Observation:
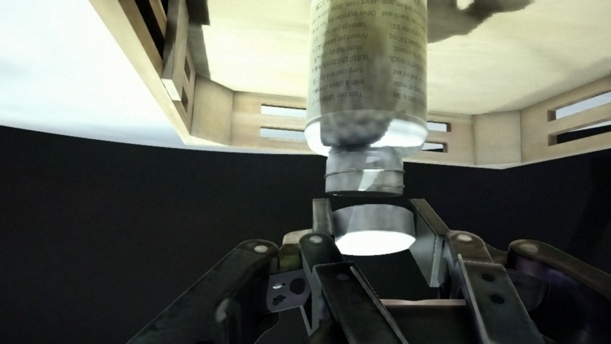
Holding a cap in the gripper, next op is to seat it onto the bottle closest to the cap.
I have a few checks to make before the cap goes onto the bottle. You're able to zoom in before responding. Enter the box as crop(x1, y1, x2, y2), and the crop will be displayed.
crop(300, 150, 450, 300)
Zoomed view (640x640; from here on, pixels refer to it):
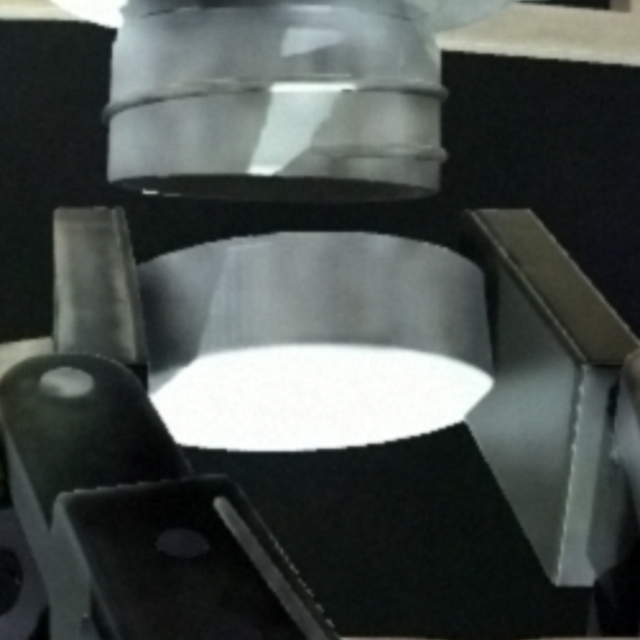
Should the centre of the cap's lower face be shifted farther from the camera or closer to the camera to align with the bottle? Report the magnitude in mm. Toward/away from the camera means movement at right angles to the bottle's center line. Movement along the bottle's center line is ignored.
Unclear from this view: somewhere between 3.0 mm closer and 12.0 mm farther. I'd look again from closer, or from another side.
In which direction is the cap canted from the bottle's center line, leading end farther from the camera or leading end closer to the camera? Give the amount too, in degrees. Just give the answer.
18° farther
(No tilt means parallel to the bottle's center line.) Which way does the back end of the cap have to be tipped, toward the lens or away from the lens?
Away from the lens
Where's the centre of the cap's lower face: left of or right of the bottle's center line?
Right
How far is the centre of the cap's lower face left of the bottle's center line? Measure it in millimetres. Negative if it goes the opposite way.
-2.3
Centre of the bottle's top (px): (271, 189)
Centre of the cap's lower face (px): (290, 299)
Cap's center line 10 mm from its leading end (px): (298, 392)
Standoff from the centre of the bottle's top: 11.6 mm
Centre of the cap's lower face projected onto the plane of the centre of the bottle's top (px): (292, 189)
